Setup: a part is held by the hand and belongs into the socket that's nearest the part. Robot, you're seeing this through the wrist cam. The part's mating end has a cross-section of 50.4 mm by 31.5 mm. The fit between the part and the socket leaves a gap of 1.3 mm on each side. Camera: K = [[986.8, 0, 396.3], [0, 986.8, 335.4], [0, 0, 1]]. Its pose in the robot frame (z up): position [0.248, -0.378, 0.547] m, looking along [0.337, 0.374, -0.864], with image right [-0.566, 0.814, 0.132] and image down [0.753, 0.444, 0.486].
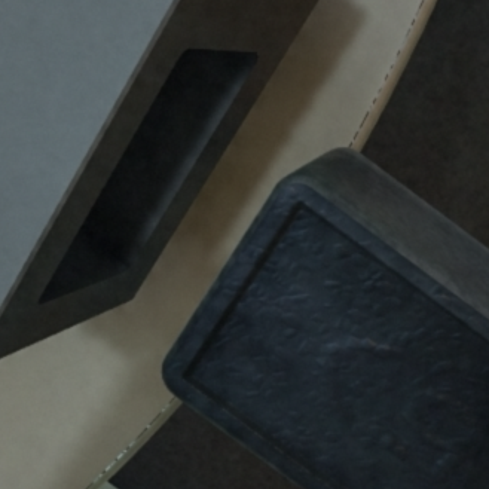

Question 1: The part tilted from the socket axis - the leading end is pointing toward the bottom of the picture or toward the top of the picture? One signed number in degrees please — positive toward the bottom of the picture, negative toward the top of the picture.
1
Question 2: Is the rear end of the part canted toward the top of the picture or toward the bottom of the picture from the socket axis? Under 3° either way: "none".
none
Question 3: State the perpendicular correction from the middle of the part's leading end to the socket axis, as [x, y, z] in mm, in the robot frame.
[-3.6, -2.6, 5.5]
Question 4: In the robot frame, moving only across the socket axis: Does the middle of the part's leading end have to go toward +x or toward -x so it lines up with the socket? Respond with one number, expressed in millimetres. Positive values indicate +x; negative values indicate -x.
-3.6
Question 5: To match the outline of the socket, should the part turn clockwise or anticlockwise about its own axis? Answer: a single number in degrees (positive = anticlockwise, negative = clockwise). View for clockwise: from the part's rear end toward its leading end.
-3
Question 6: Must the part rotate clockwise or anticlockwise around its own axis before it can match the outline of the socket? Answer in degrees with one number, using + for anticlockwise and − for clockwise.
-3
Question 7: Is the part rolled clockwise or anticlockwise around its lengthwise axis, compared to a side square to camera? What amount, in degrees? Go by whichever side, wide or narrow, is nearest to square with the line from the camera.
Anticlockwise, 24°
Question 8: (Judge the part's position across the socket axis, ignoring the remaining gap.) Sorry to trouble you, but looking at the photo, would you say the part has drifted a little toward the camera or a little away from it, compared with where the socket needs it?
away
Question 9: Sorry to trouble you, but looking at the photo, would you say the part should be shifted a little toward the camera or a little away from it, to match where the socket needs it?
toward
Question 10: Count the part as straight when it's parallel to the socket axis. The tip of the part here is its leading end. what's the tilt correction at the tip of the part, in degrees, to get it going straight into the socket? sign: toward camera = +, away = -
-4°
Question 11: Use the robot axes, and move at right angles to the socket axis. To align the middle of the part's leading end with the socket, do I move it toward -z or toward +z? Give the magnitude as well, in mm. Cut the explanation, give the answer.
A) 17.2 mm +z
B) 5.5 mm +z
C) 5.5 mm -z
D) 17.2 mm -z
B
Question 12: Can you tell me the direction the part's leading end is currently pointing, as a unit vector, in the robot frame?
[-0.01, -0.93, -0.37]
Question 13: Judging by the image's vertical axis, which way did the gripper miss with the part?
Down
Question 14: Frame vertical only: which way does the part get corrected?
Toward the top
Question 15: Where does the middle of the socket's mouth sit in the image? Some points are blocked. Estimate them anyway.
(152, 174)
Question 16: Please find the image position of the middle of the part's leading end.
(245, 253)
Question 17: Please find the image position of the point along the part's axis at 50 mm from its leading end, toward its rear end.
(458, 412)
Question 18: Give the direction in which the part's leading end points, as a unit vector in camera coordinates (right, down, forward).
[-0.80, -0.60, -0.03]
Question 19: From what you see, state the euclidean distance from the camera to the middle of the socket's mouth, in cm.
18.7 cm
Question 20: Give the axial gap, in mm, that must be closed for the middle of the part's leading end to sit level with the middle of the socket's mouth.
20.8 mm
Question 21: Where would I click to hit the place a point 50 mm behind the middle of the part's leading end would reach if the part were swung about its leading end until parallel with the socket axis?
(457, 417)
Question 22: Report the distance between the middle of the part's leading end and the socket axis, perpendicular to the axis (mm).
7.0 mm
